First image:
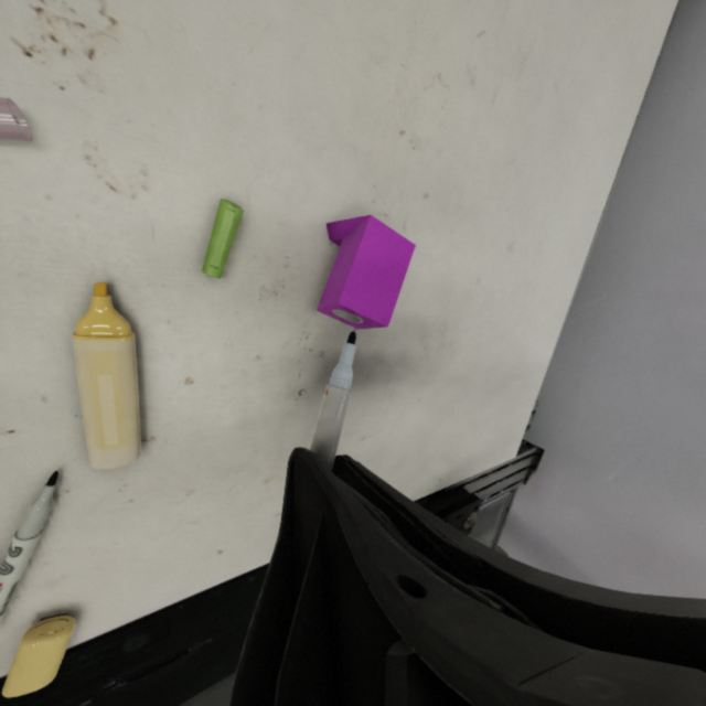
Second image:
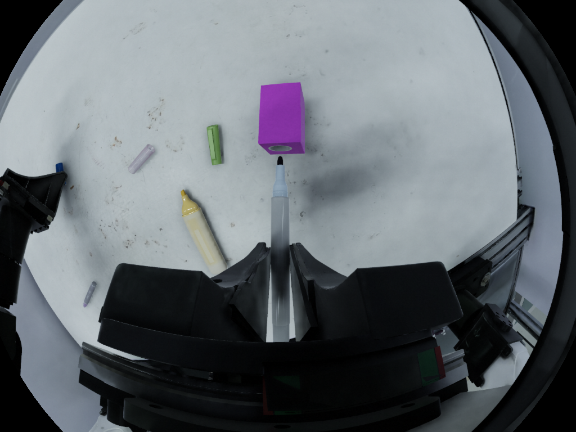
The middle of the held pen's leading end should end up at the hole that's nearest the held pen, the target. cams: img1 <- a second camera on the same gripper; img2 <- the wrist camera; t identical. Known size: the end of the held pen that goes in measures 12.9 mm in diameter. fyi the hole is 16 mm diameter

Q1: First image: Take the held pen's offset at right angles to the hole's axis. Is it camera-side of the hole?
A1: Yes.
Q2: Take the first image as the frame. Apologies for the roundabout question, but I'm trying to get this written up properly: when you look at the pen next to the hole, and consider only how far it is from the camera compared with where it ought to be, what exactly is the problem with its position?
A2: It's too close to the camera
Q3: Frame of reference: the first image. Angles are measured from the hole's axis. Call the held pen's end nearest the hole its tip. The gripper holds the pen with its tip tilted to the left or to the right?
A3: The tip is tilted to the left.
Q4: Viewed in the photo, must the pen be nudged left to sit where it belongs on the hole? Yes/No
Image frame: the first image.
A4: Yes
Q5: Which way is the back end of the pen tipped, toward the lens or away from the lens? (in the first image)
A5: Toward the lens
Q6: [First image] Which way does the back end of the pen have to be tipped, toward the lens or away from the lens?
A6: Away from the lens
